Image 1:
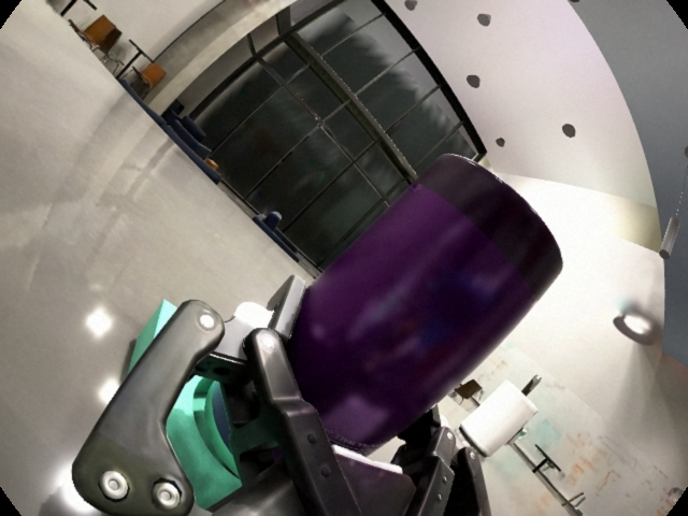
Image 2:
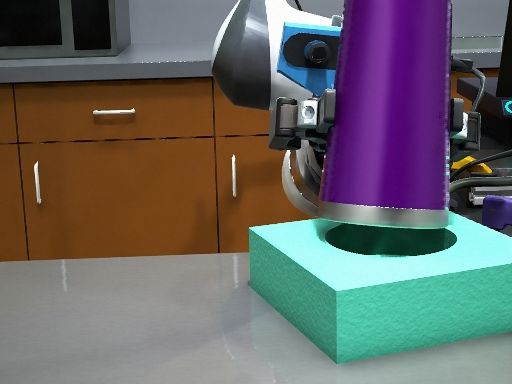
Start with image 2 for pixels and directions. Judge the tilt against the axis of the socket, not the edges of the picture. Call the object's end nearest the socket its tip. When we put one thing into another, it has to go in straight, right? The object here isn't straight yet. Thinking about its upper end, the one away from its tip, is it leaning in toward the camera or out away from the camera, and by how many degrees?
Out away from the camera, 12 degrees.
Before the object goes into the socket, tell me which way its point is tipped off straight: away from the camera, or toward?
Toward
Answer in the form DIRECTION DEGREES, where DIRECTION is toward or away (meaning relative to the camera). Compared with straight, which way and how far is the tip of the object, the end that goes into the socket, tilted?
toward 12
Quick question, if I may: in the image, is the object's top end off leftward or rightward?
It is off 3° rightward.
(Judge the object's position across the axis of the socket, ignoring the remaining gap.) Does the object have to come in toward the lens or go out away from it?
in
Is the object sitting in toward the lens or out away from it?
out
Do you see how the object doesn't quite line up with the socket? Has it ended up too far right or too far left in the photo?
It's ended up too far left.
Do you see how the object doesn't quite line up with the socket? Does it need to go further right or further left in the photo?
It needs to go further right.
